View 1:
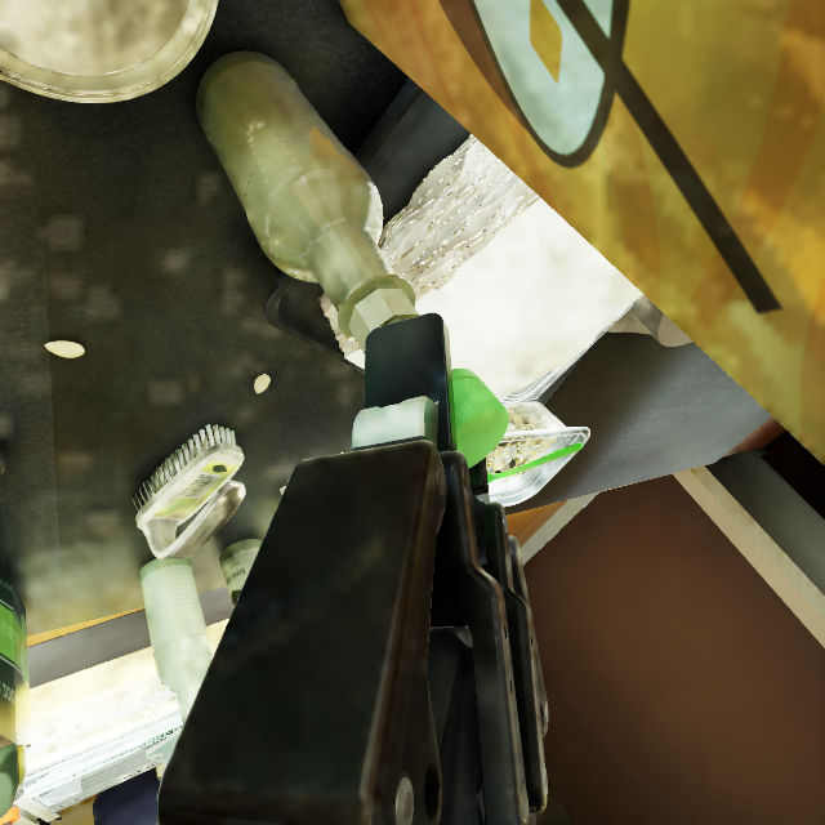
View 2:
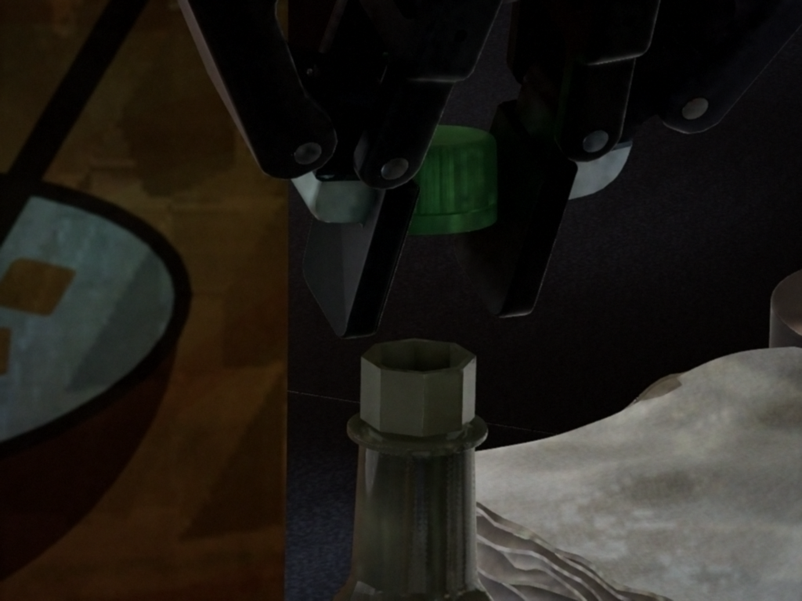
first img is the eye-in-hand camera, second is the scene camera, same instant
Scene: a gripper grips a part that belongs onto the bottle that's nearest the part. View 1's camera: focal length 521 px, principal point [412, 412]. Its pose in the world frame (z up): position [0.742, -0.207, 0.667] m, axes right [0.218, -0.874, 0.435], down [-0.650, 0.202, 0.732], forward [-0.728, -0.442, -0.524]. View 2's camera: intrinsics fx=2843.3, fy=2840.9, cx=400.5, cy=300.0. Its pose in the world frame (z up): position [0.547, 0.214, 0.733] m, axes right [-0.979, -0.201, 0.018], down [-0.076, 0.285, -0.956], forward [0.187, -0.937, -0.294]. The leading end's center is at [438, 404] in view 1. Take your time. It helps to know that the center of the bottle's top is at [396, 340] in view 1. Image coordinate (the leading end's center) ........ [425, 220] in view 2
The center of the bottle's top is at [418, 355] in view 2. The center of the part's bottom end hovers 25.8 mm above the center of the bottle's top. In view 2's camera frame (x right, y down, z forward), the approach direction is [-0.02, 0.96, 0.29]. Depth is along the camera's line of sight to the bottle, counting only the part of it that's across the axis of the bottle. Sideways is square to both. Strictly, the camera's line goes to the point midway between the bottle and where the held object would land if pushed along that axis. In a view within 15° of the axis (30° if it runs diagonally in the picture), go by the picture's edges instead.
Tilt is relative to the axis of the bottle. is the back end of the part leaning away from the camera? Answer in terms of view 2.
yes
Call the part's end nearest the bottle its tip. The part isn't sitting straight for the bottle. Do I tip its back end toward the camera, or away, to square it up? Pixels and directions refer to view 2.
Toward
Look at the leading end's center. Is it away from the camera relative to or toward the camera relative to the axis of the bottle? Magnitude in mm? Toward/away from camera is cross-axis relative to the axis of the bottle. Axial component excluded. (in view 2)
Away, 1 mm
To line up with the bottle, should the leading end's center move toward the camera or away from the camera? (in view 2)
Toward
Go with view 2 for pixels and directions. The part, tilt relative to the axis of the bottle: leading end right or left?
Right
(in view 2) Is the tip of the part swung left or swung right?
It's swung right.
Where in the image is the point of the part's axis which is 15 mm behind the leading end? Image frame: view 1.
[468, 443]
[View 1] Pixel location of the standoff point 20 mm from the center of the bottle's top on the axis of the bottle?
[426, 388]
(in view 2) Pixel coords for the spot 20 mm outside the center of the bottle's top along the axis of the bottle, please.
[420, 252]
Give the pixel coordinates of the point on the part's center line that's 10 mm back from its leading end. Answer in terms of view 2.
[424, 166]
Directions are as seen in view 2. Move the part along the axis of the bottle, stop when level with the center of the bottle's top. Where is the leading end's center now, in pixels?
[422, 354]
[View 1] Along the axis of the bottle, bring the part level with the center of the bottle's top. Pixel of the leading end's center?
[398, 341]
